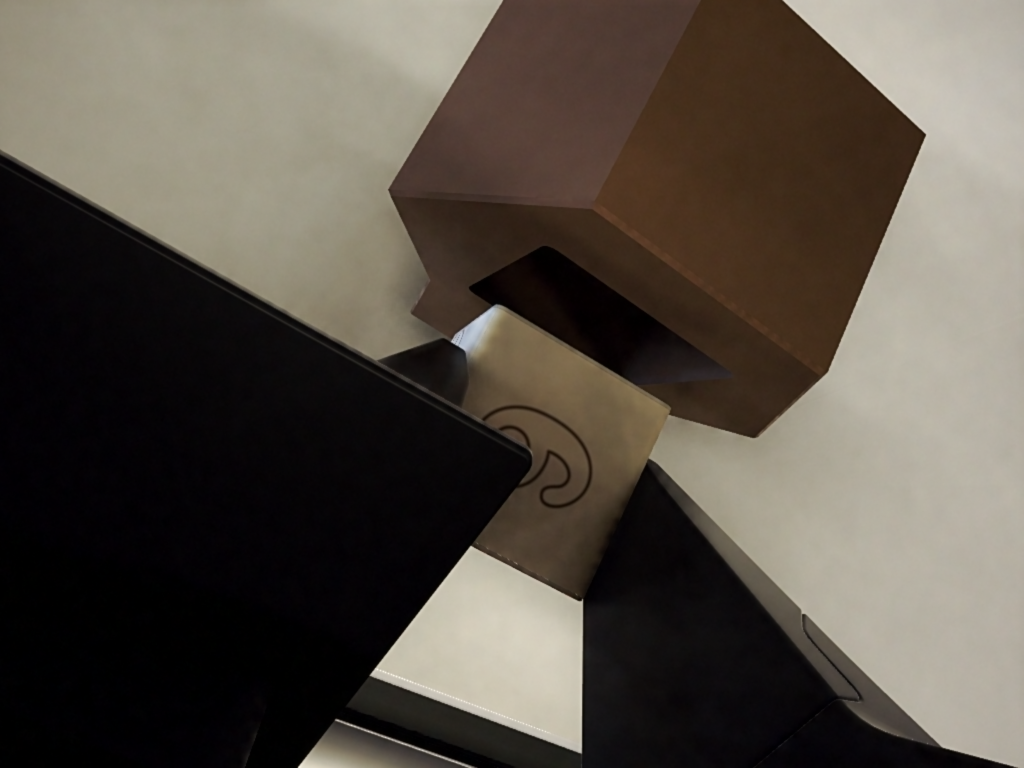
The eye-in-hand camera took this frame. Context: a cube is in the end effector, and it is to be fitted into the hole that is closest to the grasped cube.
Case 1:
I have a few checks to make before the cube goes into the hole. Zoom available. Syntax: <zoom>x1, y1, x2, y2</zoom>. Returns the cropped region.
<zoom>320, 90, 800, 570</zoom>
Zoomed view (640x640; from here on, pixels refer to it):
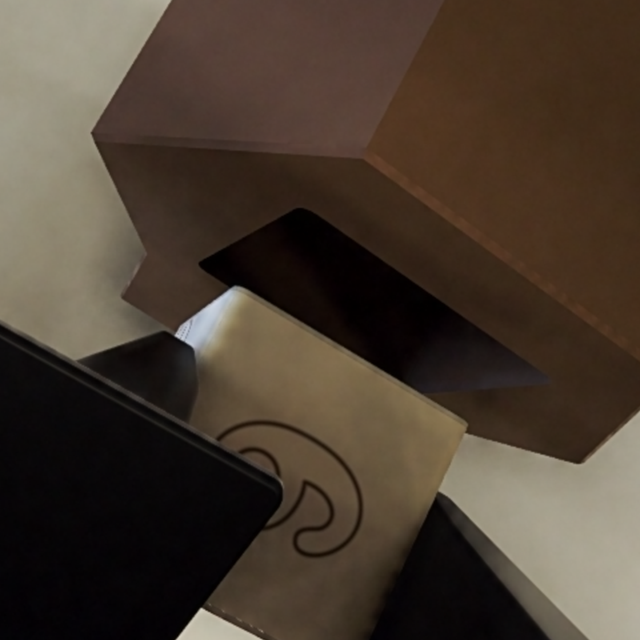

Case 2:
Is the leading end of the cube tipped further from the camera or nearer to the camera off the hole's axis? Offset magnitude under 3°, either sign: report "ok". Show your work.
If it were straight, the cube would be seen about 75° from end-on
It's seen about 76° from end-on
Its back end leans 76 - 75 = 1° further from the camera, so its leading end points nearer to the camera
Answer: ok

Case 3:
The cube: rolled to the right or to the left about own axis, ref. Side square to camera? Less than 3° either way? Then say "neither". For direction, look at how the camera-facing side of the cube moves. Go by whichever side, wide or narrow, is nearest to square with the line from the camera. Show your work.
Across its leading end, its midline runs from (204, 306) to (413, 430)
Square to the camera, that would run from (200, 314) to (424, 426)
So it's rolled about 14° to the right
Answer: right

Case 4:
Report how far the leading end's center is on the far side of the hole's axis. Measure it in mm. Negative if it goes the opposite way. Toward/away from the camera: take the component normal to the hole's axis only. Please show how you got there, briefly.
Leading end at (311, 370), hole at (358, 318)
Gap along the axis ≈ 5.7 mm
Pushed straight in, it lands at (332, 329)
Its miss has a component of 21.9 px further from the camera
Scale that way ≈ 2.75 px/mm
Offset = 21.9 / 2.75 = 8.0 mm
Answer: 8.0

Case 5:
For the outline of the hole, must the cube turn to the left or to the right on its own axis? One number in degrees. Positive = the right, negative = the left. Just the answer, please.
6

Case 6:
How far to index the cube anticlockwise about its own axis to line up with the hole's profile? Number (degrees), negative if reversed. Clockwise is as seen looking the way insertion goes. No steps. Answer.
-6

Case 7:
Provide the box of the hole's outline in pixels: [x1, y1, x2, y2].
[194, 204, 558, 396]

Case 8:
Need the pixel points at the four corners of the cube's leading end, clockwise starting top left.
(178, 326), (237, 282), (474, 423), (366, 434)

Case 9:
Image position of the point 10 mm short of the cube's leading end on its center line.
(274, 444)

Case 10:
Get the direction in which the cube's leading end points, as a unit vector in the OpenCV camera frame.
[0.45, -0.87, 0.20]
